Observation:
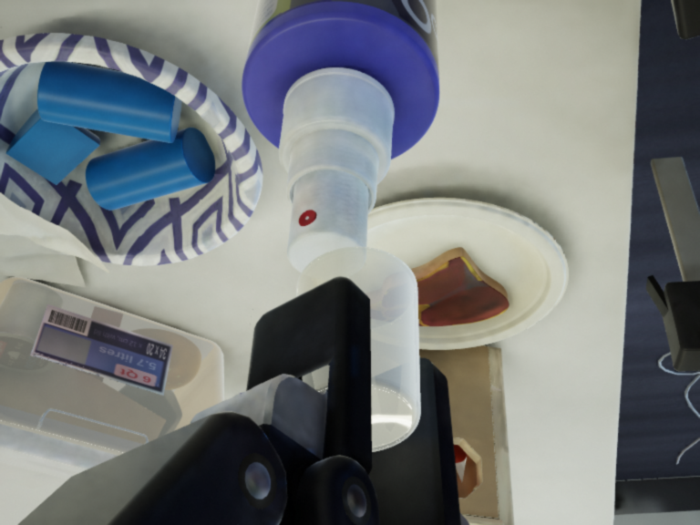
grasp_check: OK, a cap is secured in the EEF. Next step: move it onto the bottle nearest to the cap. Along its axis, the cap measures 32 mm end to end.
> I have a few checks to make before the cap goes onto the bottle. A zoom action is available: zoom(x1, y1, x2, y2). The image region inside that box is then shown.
zoom(240, 120, 490, 370)
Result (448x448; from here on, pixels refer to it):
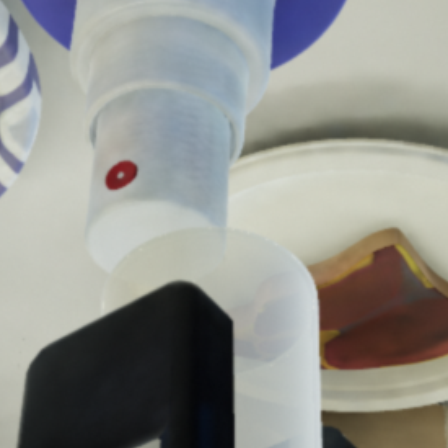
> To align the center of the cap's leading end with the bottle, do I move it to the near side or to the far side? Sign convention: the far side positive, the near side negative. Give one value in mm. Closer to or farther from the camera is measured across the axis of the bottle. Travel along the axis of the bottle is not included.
+5
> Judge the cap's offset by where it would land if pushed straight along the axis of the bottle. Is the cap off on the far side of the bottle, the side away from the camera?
No
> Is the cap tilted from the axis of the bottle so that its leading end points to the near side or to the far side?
far side
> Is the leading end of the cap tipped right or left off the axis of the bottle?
left
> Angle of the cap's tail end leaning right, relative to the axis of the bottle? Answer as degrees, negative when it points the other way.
+3
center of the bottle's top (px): (154, 247)
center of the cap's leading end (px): (209, 306)
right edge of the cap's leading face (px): (317, 311)
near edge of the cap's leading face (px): (216, 225)
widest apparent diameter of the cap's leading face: 217 px
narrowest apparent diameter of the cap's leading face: 154 px
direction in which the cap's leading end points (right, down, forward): [0.00, -0.68, 0.74]
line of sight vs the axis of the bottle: 52°
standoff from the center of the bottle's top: 12 mm
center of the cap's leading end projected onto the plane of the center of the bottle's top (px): (214, 226)
